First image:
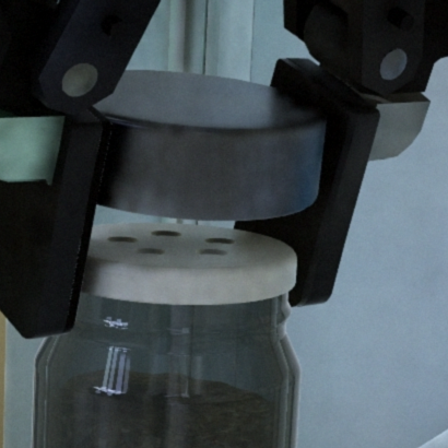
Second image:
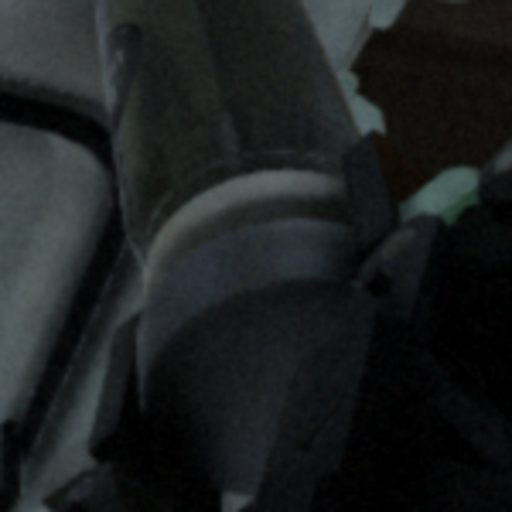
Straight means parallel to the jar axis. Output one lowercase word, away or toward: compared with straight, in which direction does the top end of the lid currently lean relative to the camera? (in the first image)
toward

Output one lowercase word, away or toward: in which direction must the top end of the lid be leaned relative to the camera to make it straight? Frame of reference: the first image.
away

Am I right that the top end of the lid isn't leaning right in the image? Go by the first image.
No
